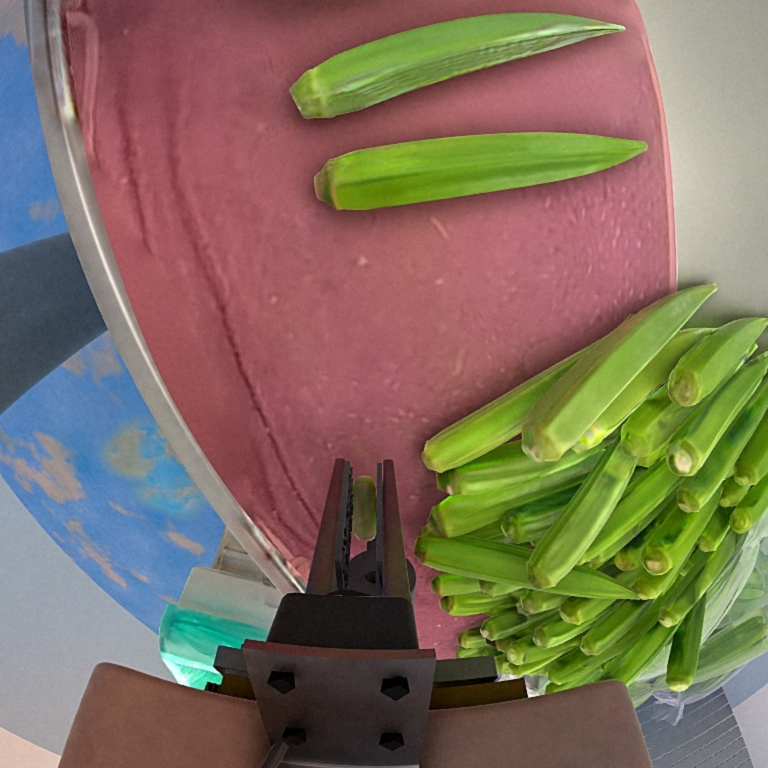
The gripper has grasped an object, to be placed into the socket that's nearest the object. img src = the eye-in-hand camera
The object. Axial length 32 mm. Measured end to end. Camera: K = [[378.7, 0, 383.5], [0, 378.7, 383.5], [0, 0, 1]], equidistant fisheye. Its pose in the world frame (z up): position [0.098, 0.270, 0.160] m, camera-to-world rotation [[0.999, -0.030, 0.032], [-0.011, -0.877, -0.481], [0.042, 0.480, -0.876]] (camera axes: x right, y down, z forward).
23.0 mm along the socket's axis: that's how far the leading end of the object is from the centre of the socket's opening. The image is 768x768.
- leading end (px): (365, 537)
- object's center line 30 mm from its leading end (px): (361, 482)
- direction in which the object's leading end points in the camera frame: [0.04, 0.96, 0.28]
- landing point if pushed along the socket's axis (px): (368, 565)
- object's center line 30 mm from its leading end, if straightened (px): (361, 492)
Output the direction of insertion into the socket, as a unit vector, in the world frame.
[0.02, -1.00, 0.00]
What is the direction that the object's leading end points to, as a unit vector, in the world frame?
[0.02, -0.98, 0.22]
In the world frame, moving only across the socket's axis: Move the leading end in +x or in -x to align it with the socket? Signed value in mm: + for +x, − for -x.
4.8
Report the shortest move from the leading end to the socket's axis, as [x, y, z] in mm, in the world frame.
[4.8, 0.1, 7.5]
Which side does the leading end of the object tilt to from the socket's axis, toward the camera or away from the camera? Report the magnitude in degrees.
toward, 12.8°
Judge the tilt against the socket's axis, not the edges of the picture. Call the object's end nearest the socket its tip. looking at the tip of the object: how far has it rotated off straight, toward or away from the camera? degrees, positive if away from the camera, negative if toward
-12.8°
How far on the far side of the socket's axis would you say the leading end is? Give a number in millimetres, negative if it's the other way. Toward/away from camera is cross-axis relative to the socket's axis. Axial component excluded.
7.7
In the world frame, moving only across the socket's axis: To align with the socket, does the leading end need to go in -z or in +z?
+z
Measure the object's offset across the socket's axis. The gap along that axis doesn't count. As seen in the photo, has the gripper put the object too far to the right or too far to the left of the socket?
It has put it too far to the left.
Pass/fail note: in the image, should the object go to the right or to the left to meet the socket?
To the right
